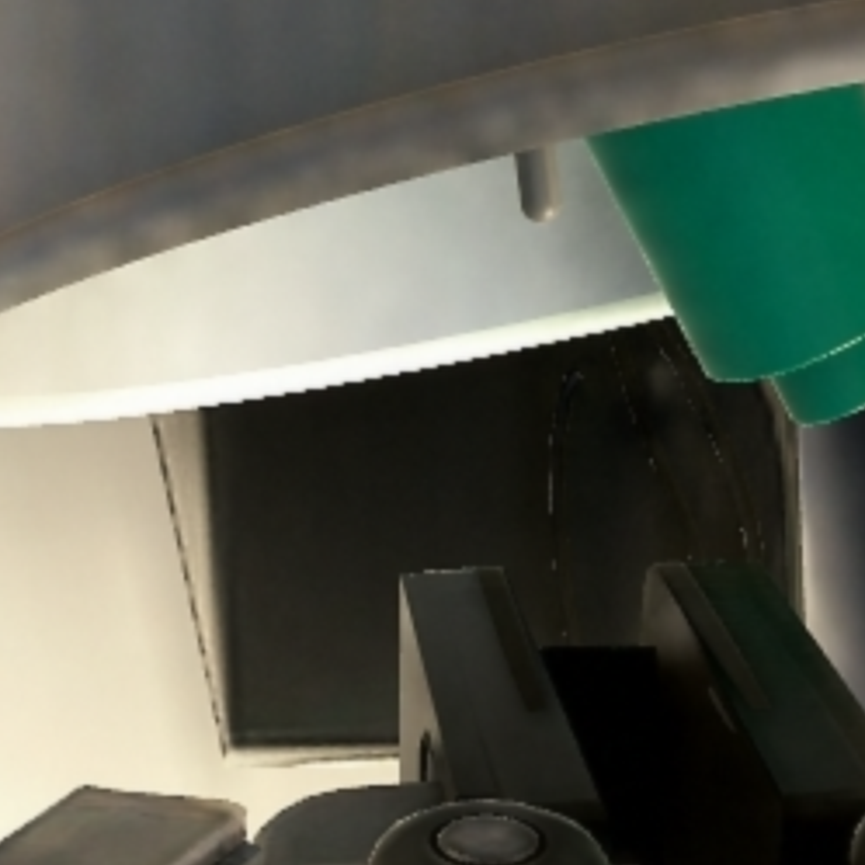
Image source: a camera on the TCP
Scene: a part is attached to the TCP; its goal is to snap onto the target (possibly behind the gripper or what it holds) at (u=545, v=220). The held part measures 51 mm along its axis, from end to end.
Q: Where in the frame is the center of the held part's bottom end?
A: (572, 647)

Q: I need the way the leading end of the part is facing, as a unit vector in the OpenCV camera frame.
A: [-0.04, -1.00, -0.05]

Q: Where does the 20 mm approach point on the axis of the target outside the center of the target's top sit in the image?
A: (610, 526)

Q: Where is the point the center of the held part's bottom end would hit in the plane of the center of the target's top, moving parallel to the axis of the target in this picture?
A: (487, 245)

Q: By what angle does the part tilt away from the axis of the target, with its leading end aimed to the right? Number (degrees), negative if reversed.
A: 10

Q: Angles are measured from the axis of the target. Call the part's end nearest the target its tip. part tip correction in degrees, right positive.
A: -10

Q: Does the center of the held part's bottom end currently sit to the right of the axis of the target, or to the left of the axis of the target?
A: Left

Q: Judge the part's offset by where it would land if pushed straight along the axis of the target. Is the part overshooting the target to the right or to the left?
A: left

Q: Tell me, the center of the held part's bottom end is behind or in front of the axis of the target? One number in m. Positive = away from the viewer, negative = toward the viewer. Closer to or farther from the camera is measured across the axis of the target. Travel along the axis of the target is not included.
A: 0.0051

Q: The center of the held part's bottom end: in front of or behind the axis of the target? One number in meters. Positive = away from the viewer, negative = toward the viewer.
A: 0.0051
